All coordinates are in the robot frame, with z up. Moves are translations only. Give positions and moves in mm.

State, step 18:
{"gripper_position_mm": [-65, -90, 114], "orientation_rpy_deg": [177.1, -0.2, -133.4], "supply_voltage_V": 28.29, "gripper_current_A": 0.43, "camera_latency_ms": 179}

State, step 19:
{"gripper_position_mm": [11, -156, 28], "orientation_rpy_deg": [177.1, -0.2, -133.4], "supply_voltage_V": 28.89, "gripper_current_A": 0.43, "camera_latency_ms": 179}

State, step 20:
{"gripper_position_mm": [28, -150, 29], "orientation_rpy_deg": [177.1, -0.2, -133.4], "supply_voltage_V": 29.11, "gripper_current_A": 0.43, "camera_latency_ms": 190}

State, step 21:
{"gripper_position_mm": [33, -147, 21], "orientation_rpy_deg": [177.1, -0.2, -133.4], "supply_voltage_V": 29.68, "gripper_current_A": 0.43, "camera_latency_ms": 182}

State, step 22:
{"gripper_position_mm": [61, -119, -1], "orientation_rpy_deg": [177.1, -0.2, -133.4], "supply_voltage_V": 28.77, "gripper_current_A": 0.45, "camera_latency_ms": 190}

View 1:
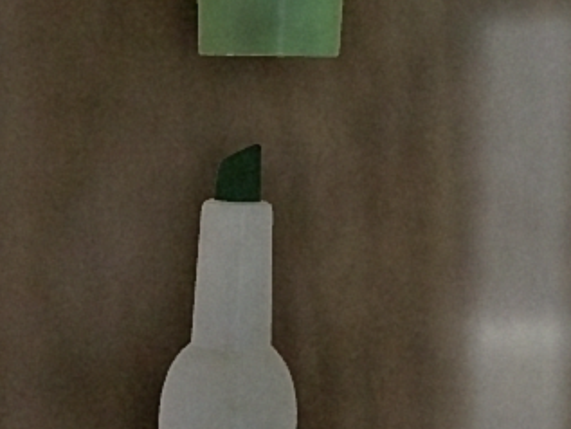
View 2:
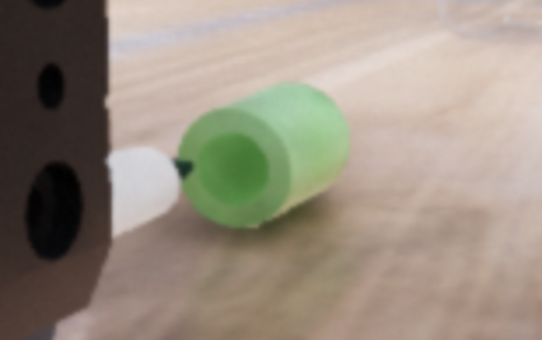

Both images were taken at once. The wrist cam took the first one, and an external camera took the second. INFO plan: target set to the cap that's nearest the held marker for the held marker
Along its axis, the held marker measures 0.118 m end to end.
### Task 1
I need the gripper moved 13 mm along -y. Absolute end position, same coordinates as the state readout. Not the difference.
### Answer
[61, -132, -1]
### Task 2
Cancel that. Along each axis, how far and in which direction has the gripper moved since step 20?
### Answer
[33, 31, -30]
